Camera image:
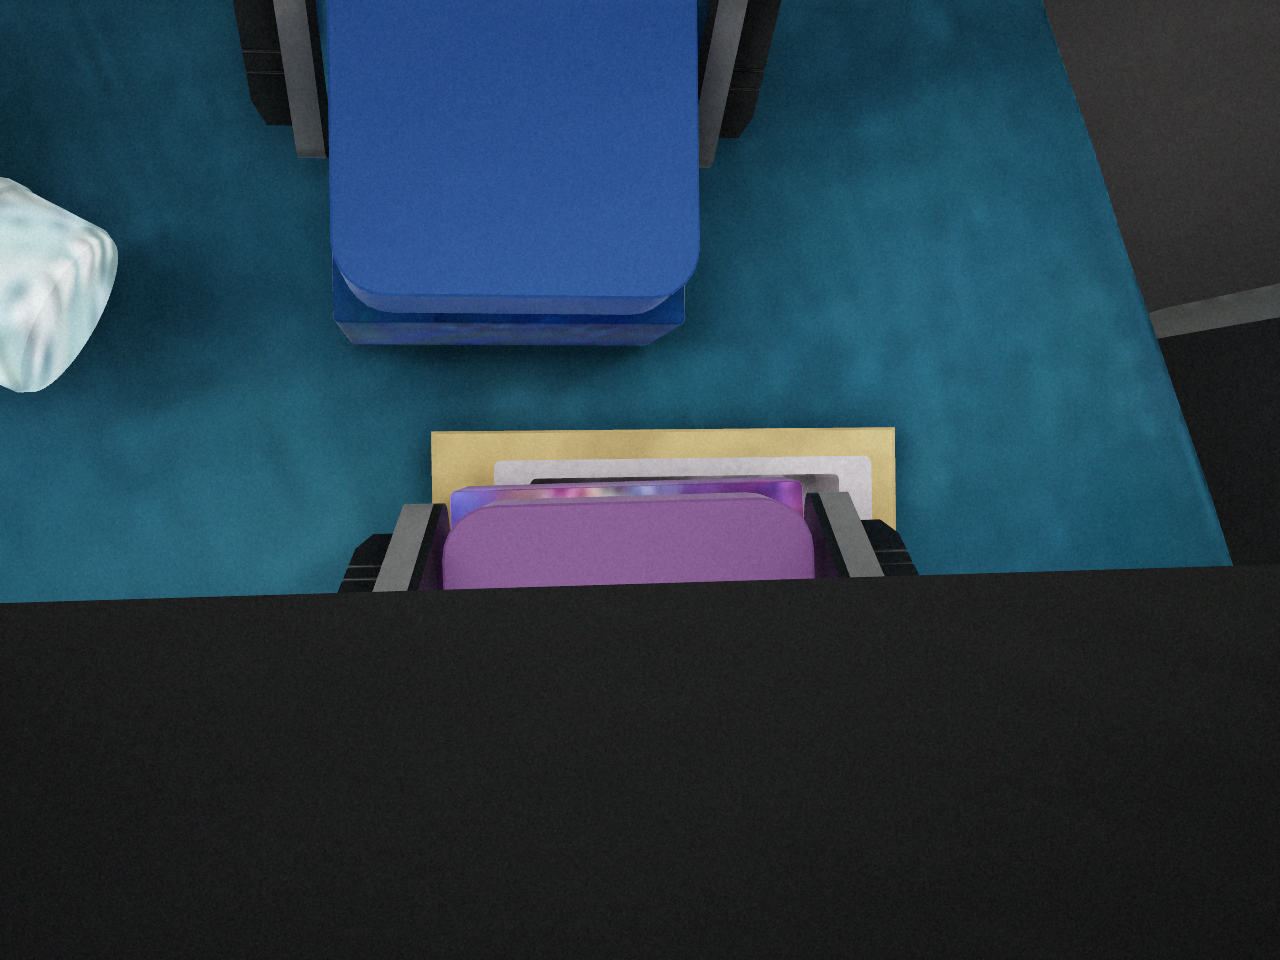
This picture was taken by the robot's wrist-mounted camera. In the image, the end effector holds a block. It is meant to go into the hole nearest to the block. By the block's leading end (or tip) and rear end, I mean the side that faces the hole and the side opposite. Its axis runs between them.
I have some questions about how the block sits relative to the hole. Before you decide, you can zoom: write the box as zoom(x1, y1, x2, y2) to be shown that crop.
zoom(160, 170, 890, 900)
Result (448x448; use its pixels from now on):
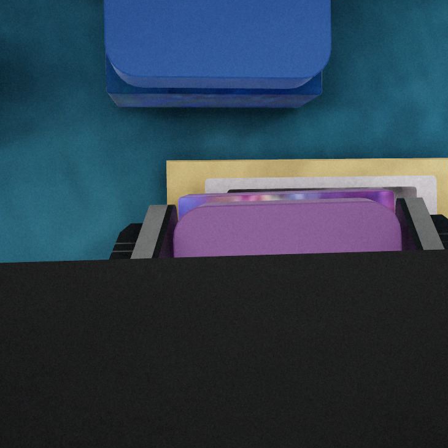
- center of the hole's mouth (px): (324, 237)
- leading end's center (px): (287, 241)
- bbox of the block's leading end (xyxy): [185, 188, 388, 294]
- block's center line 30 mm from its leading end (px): (287, 252)
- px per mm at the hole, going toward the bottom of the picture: 3.1
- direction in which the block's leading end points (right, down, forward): [-0.01, -0.03, 1.00]

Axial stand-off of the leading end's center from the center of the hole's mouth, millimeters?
Unclear when looking along the axis: probably 2 to 26 mm. A look from the side would help.
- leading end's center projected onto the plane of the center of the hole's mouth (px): (283, 239)
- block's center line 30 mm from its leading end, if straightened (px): (305, 250)

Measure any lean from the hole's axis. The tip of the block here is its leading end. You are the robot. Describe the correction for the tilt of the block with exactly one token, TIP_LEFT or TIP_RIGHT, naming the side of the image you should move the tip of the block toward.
TIP_LEFT

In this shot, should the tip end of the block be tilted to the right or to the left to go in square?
It should be tilted to the left.

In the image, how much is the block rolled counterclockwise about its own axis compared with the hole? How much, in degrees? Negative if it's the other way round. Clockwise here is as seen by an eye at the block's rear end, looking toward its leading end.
1

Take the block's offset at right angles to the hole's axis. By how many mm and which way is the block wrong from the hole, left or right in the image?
13.5 mm left

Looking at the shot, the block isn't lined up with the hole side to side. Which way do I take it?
Right
